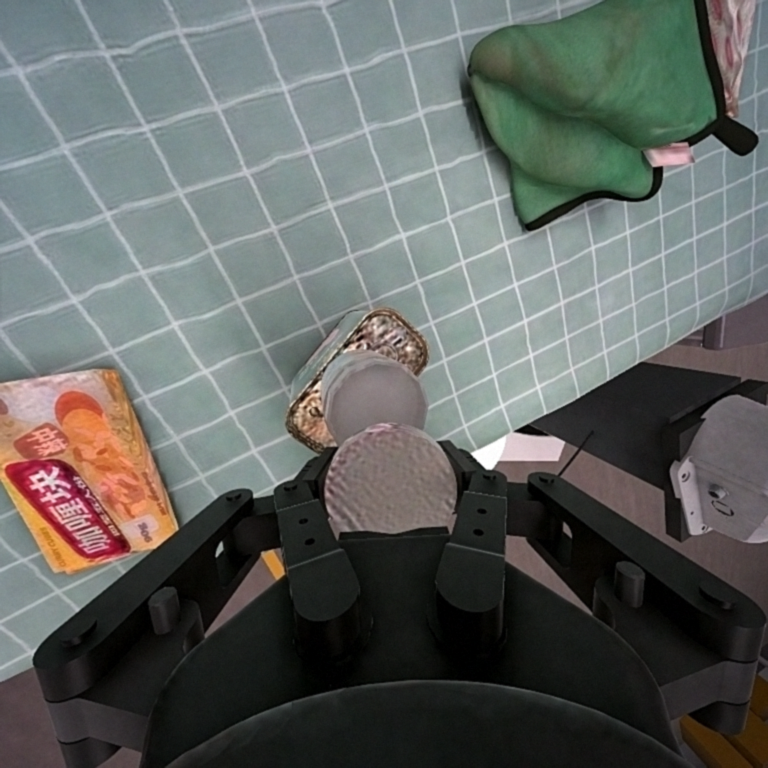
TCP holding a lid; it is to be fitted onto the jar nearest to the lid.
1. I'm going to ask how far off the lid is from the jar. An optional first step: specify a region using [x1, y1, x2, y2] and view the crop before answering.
[220, 260, 570, 610]
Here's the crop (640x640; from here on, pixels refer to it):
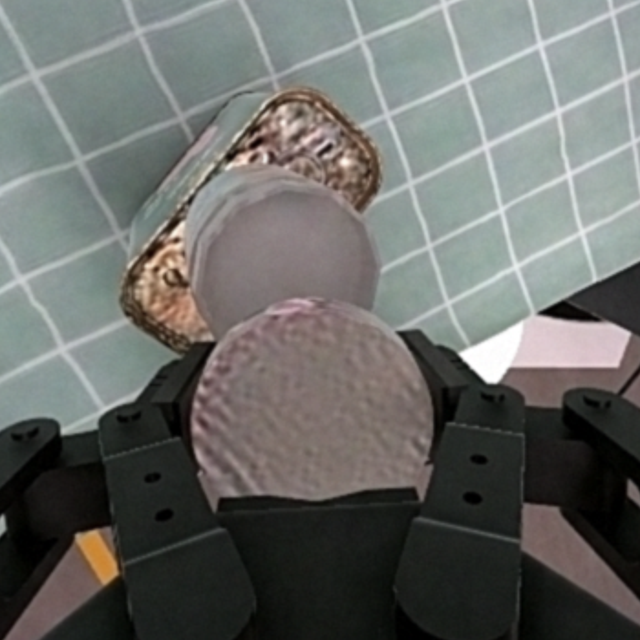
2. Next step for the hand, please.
Swing the lid's back end 15° to the right and 4° toward the bottom of the picture, pivoting on its leading end. Shift the lid 27.7 mm toward the top of the picture. Then push it straight on.
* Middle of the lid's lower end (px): (310, 405)
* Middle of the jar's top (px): (292, 279)
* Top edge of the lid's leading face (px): (311, 297)
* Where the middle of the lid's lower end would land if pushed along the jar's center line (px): (296, 377)
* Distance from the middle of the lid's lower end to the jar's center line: 27.7 mm
